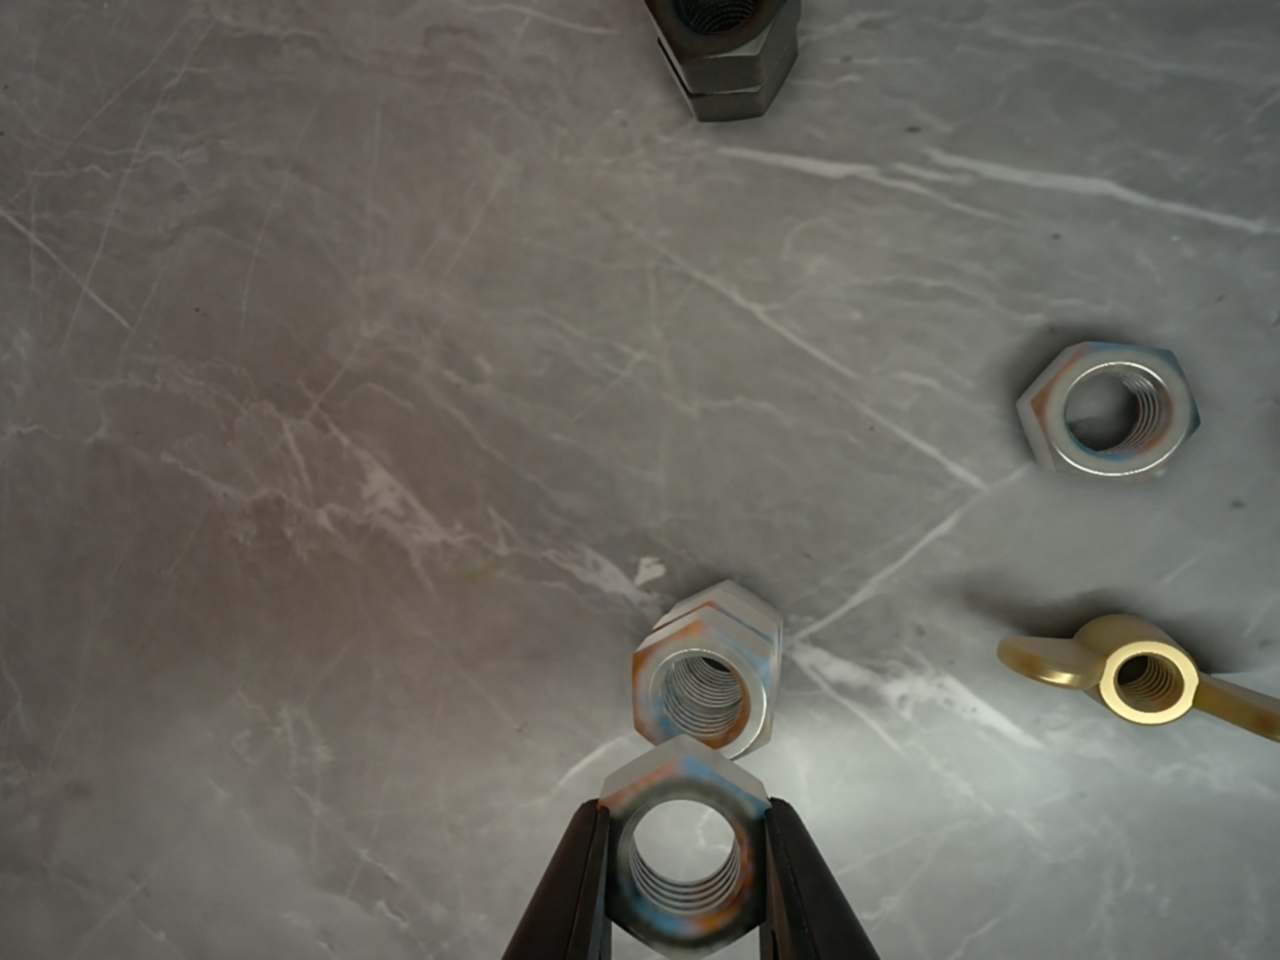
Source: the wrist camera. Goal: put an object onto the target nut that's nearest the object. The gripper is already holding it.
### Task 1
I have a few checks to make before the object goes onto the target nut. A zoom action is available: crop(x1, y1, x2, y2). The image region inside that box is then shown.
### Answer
crop(410, 430, 940, 960)
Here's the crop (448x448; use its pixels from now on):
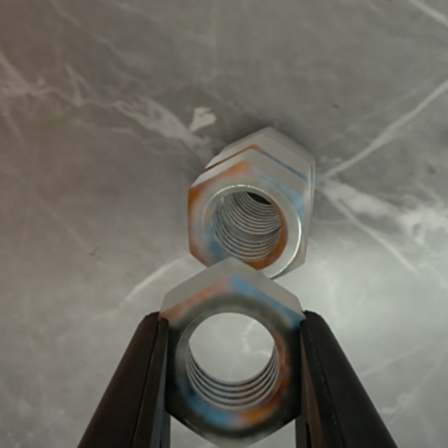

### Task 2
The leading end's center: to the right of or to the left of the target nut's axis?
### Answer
right

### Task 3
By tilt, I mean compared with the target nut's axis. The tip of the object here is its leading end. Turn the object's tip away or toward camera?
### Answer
toward

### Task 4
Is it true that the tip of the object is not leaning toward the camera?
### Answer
Yes

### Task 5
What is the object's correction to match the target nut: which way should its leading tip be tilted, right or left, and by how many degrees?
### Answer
Right, 8 degrees

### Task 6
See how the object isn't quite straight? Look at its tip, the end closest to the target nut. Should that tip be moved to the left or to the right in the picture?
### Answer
Right

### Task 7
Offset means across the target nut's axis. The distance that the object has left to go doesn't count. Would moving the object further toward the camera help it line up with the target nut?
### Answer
Yes

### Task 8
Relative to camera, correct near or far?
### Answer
Near

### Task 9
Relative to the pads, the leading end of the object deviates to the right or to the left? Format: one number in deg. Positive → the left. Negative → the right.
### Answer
0

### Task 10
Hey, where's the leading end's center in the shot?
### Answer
[230, 333]

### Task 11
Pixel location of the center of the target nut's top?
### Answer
[242, 229]

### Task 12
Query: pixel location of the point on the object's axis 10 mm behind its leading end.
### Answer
[231, 358]

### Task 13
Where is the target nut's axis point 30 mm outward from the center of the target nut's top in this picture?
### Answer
[207, 307]

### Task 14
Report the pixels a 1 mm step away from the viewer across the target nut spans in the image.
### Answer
4.8

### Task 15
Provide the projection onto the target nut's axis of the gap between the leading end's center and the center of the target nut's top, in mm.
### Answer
15.3 mm

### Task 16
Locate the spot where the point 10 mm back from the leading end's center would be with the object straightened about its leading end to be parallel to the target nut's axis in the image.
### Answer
[218, 369]

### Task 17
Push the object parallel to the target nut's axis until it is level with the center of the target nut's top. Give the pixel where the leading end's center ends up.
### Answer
[245, 290]
